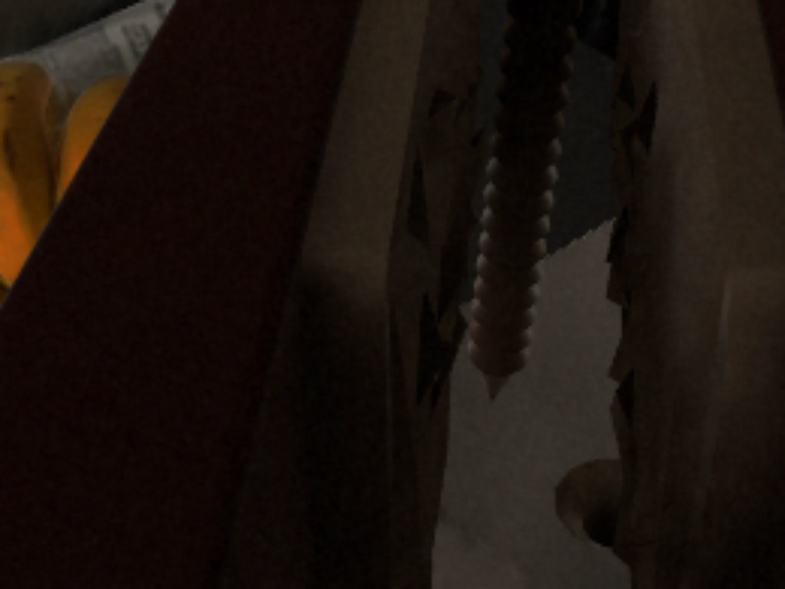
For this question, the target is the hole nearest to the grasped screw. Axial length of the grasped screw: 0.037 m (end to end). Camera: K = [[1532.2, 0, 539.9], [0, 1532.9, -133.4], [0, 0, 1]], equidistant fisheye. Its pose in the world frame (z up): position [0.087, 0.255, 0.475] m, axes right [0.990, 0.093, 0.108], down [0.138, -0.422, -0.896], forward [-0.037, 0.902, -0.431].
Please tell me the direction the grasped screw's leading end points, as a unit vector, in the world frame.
[0.00, 0.12, -0.99]

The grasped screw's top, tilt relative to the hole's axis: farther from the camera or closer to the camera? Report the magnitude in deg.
7° closer

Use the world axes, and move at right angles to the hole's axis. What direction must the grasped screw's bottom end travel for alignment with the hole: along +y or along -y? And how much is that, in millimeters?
2.3 mm -y

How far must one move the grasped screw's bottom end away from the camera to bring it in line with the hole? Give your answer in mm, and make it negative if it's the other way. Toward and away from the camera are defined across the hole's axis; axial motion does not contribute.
-2.0

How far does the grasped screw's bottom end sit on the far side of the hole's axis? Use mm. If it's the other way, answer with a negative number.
2.0
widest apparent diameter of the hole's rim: 107 px
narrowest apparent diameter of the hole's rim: 78 px
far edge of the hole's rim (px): (622, 465)
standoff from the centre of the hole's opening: 5.1 mm
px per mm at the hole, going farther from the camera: 12.1
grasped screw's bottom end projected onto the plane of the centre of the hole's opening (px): (484, 458)
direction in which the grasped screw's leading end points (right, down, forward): [-0.10, 0.84, 0.53]
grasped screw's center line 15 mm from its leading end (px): (514, 230)
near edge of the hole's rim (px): (612, 544)
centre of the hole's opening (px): (617, 504)

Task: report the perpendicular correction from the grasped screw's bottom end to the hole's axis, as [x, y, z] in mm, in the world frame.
[8.4, -2.3, 0.0]
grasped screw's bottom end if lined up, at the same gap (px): (629, 449)
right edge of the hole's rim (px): (671, 512)
